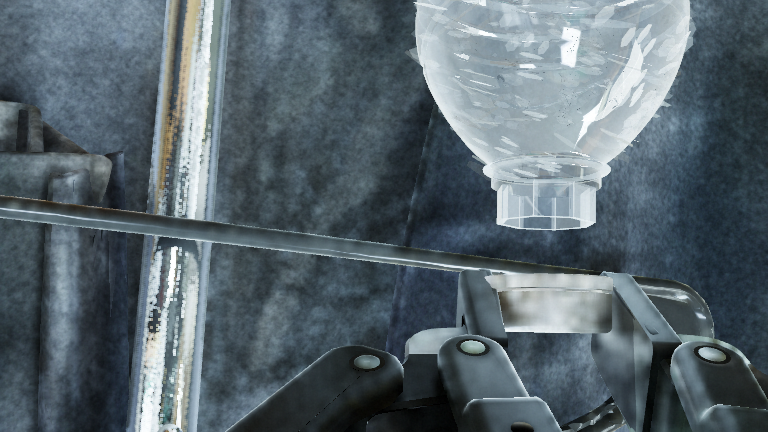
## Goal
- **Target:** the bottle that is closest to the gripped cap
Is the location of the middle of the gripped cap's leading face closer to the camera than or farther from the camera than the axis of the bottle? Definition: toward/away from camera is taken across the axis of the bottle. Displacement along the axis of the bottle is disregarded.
closer

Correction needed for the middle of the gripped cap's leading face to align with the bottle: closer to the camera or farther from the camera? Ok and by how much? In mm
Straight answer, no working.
7 mm farther

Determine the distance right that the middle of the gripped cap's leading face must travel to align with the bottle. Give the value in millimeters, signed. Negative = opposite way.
0

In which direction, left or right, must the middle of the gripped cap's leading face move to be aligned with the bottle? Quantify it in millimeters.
0 mm
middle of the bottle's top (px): (544, 223)
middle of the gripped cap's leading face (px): (546, 278)
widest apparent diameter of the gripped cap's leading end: 130 px
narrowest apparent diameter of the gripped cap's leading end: 9 px
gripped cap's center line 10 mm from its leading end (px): (546, 323)
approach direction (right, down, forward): [0.04, -0.99, 0.15]
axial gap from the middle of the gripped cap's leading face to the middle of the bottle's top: 13 mm
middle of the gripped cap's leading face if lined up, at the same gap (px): (544, 280)
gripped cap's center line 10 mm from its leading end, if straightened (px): (545, 323)
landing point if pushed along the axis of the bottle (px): (547, 218)
